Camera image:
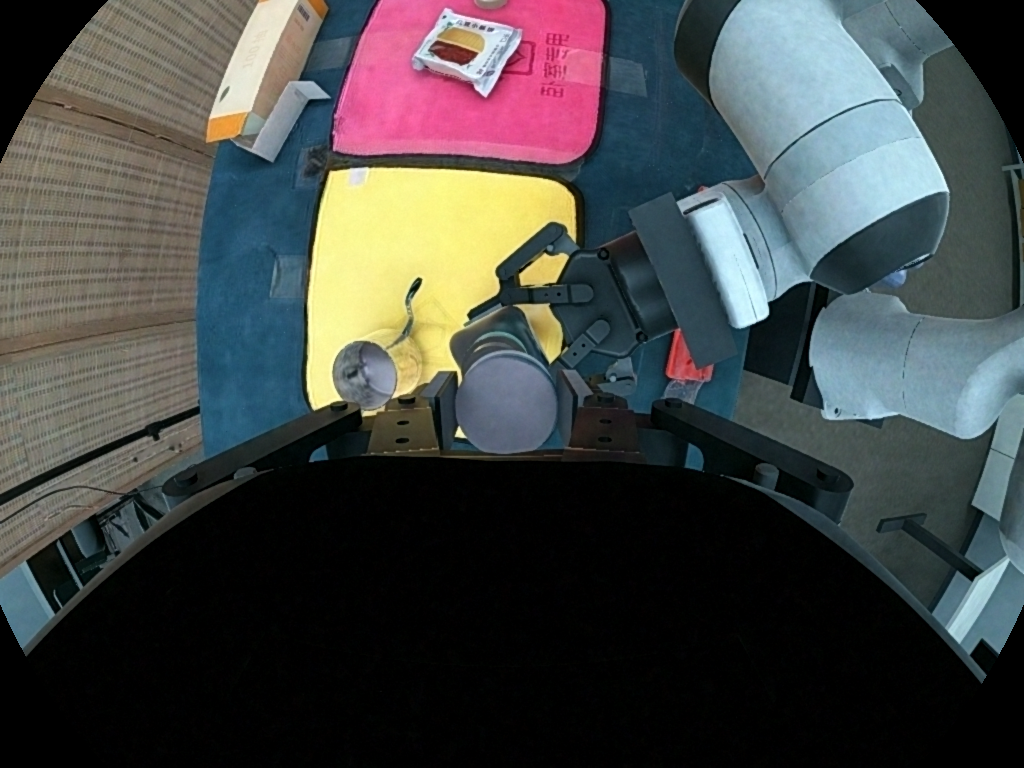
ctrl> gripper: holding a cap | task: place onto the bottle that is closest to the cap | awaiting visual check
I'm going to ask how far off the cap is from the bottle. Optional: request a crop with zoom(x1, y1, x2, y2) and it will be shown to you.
zoom(450, 340, 590, 480)
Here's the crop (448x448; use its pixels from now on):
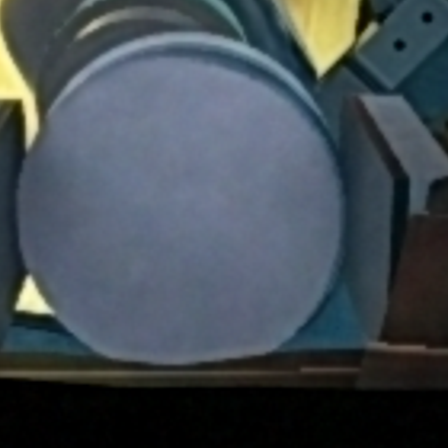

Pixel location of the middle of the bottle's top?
x=141, y=122

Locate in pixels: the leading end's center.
x=184, y=182

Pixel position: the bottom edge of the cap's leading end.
x=184, y=326

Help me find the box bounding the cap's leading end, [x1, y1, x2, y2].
[33, 30, 336, 326]

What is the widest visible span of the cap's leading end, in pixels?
303 px

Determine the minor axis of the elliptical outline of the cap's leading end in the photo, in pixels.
294 px

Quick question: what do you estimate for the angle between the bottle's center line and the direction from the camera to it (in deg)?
11 degrees

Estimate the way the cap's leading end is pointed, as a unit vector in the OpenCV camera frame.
[0.00, -0.18, 0.98]

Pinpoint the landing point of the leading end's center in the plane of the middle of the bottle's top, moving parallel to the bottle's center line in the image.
x=188, y=138

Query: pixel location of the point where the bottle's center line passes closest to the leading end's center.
x=129, y=163

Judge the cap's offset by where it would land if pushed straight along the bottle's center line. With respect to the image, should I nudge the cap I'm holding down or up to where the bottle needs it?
up

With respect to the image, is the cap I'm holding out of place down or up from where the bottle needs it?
down

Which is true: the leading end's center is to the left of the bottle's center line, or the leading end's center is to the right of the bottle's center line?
right
